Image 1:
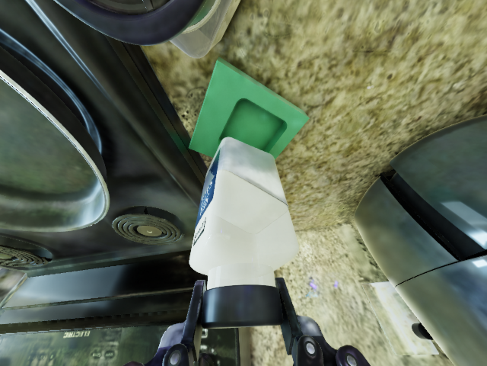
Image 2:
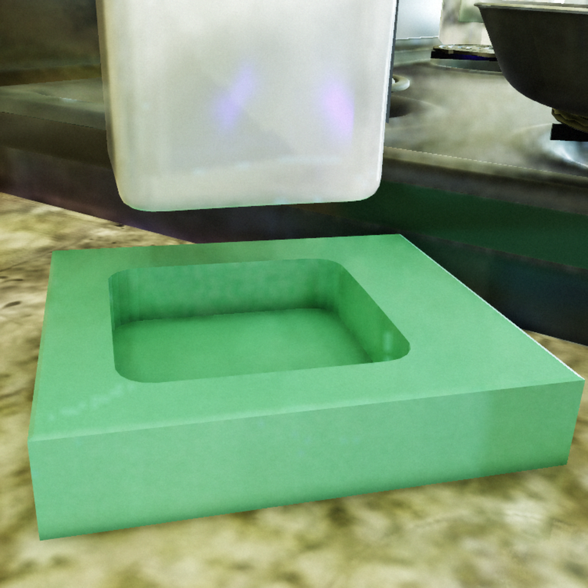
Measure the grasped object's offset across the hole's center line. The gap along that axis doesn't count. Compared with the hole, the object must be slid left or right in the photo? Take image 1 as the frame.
Right
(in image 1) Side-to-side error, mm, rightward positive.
-21 mm
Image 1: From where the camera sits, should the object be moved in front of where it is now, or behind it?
in front
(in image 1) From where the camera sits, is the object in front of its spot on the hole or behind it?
behind
